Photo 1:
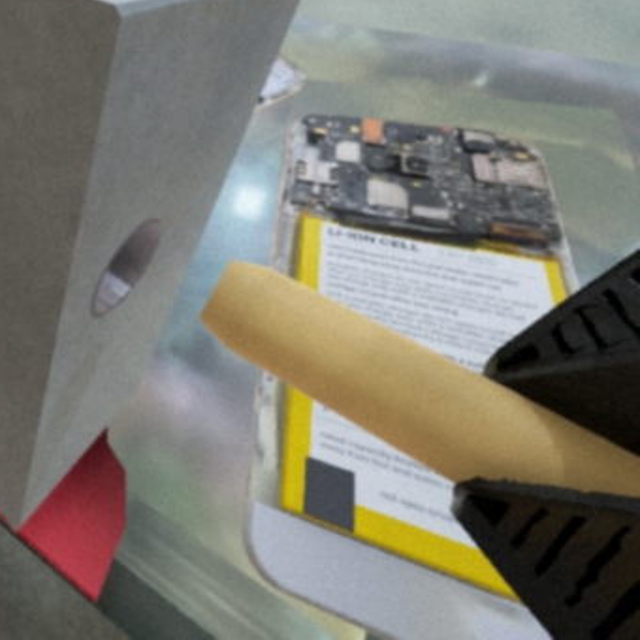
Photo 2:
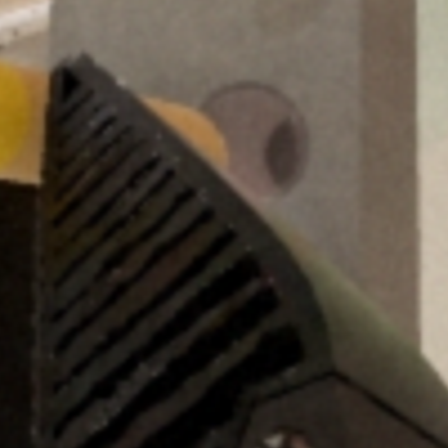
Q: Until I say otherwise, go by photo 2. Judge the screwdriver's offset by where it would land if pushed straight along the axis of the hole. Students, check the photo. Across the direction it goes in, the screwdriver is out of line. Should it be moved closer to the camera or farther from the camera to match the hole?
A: Closer
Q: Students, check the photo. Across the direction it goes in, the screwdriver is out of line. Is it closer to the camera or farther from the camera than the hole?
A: Farther
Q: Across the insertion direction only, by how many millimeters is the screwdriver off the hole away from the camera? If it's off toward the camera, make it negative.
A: +3.5 mm
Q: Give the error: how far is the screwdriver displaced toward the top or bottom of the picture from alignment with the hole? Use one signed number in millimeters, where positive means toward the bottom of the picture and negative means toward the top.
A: +3.3 mm
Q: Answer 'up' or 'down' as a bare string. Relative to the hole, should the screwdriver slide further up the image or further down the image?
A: up
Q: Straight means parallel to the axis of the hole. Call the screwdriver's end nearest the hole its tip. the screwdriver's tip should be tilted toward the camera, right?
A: no
